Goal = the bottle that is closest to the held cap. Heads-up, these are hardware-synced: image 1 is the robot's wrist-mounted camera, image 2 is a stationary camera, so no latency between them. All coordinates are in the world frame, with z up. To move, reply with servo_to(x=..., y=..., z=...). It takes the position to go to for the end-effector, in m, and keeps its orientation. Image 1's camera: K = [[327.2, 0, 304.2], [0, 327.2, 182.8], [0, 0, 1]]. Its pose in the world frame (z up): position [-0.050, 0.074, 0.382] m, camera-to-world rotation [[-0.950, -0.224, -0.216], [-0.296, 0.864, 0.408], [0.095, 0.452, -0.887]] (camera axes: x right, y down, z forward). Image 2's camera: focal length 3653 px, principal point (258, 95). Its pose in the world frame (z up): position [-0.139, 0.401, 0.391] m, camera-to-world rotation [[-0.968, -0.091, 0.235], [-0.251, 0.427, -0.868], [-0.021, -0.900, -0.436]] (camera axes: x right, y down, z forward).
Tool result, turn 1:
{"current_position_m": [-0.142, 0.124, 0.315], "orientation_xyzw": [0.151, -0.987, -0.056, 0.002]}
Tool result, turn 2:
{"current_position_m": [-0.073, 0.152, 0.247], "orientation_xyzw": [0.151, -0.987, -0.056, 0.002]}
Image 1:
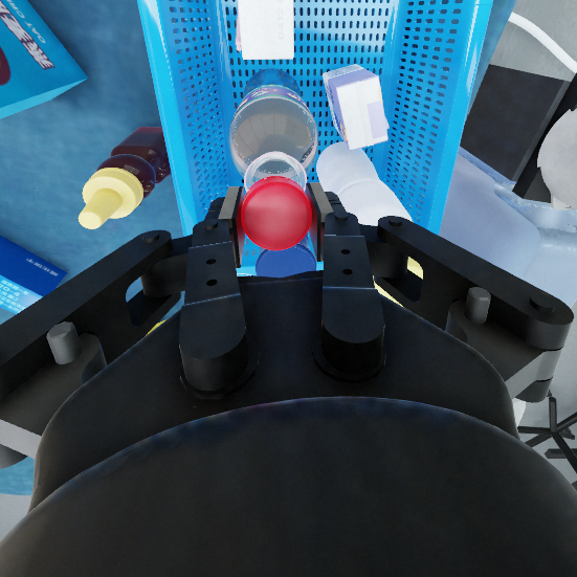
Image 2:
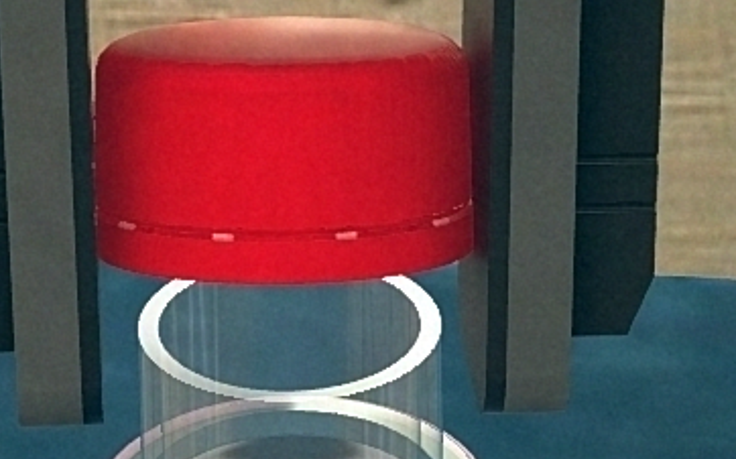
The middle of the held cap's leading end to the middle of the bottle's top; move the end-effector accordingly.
servo_to(x=-0.073, y=0.151, z=0.239)
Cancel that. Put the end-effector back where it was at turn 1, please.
servo_to(x=-0.142, y=0.124, z=0.315)
